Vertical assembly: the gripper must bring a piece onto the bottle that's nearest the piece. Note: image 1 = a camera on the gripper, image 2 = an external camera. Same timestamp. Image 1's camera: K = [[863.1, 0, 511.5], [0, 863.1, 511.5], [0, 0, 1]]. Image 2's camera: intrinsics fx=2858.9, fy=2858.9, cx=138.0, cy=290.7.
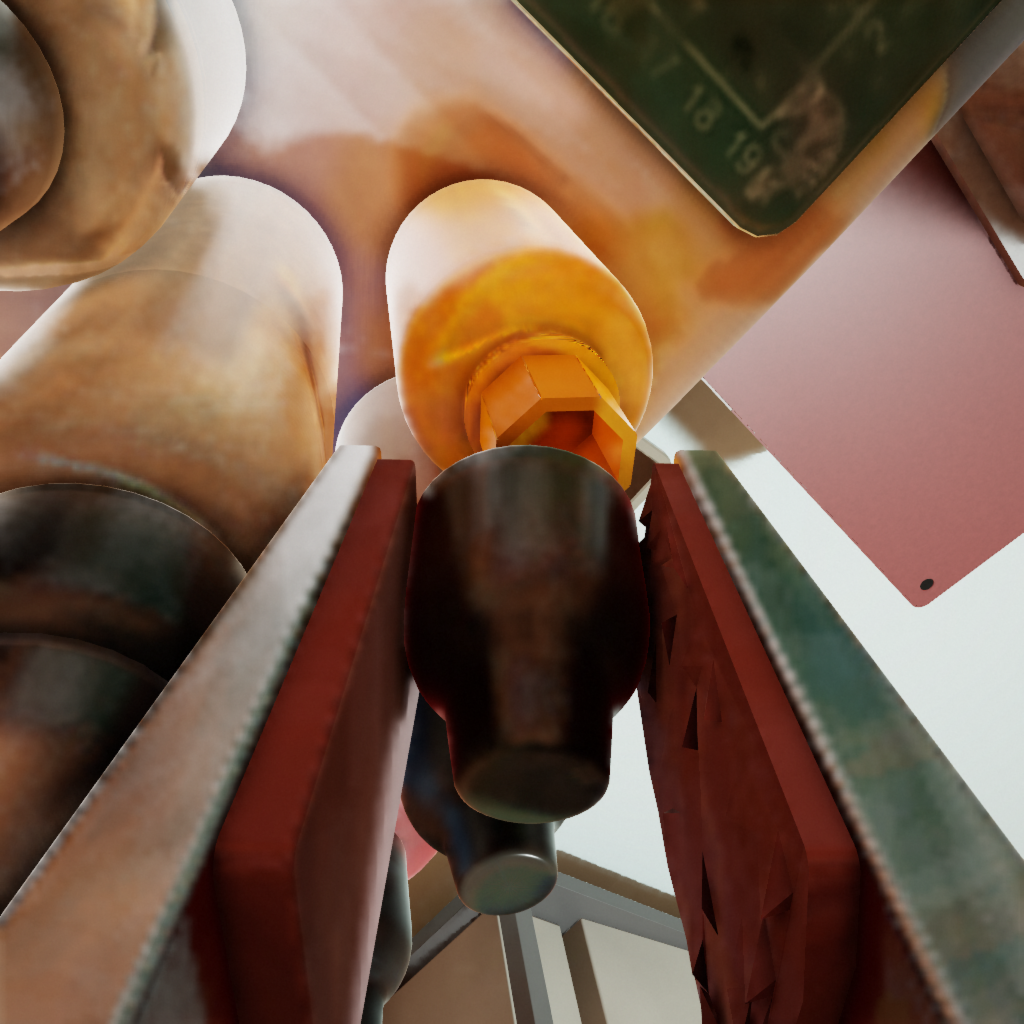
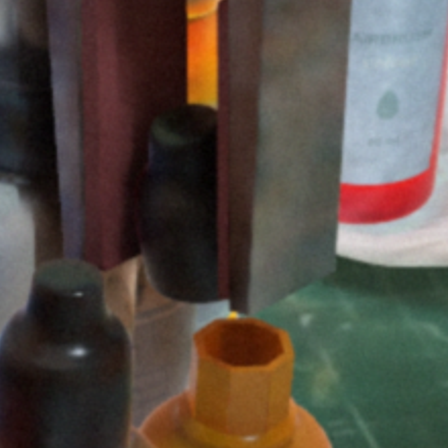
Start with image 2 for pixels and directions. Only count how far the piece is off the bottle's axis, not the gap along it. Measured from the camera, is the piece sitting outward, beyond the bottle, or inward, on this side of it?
Outward
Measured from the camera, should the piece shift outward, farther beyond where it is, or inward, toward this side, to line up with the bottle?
Inward
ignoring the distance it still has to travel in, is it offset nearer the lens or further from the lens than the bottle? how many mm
further from the lens, 3 mm
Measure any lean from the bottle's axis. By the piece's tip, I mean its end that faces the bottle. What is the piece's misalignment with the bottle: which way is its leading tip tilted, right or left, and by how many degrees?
Right, 13.2 degrees
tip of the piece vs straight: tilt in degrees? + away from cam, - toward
+4.1°
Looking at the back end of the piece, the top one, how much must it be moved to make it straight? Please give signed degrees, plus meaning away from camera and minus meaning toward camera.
+4.1°
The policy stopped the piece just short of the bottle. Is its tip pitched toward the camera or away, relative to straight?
Its tip is pitched away from the camera.
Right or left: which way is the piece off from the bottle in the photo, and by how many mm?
Left, 5 mm
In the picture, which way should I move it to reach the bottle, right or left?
right
